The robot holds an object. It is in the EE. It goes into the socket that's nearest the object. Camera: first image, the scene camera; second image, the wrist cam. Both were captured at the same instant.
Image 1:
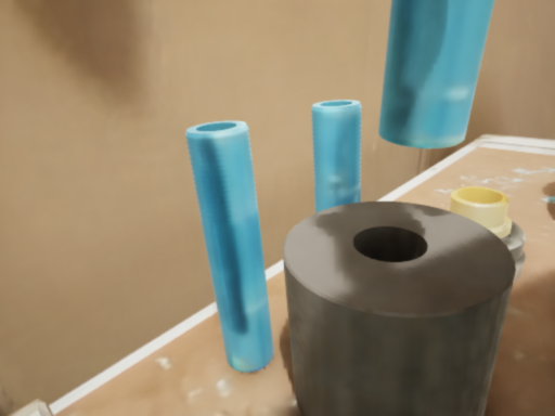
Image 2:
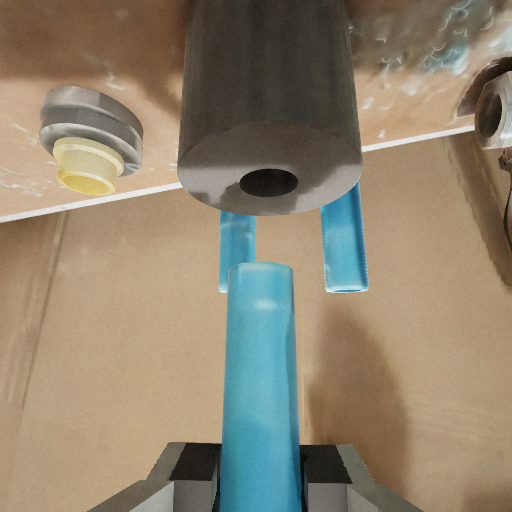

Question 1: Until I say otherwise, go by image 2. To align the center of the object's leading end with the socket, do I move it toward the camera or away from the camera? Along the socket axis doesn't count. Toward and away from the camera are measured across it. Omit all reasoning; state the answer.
away
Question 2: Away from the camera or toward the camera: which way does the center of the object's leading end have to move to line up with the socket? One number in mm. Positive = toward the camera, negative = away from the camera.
-5.8
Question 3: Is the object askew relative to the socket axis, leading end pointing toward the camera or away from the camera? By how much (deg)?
away, 5°
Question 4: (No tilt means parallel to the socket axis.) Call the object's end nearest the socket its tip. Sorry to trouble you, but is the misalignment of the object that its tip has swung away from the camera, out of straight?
Yes
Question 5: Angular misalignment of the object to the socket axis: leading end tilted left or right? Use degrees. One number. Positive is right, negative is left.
0
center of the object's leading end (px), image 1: (419, 135)
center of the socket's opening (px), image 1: (389, 242)
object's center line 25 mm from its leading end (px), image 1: (435, 31)
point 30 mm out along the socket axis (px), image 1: (393, 149)
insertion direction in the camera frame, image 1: [0.08, 0.91, 0.40]
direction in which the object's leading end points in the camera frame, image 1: [0.03, 0.88, 0.47]
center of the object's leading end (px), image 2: (260, 270)
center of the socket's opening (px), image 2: (268, 184)
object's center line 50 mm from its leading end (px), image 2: (260, 445)
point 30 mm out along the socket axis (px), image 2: (269, 261)
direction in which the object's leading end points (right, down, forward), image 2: [0.01, -0.95, 0.31]
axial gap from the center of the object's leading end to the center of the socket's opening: 34.3 mm
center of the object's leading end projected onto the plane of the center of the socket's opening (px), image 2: (259, 176)
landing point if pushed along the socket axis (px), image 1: (410, 247)
